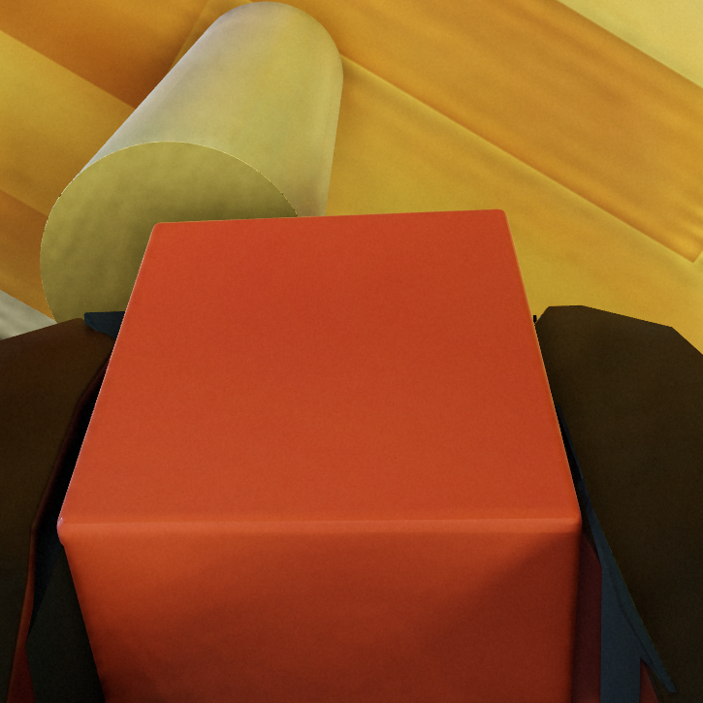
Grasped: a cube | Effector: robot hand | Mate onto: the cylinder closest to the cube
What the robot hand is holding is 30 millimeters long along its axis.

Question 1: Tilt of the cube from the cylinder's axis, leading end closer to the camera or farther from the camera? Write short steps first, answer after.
If it were straight, the cube would be seen about 30° from end-on
It's seen about 41° from end-on
Its back end leans 41 - 30 = 11° farther from the camera, so its leading end points closer to the camera
Final answer: closer

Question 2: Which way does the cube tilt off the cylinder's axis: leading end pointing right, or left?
left
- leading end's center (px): (338, 352)
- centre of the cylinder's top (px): (175, 274)
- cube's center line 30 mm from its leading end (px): (330, 684)
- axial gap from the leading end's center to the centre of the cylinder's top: 13.8 mm
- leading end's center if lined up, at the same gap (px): (145, 340)
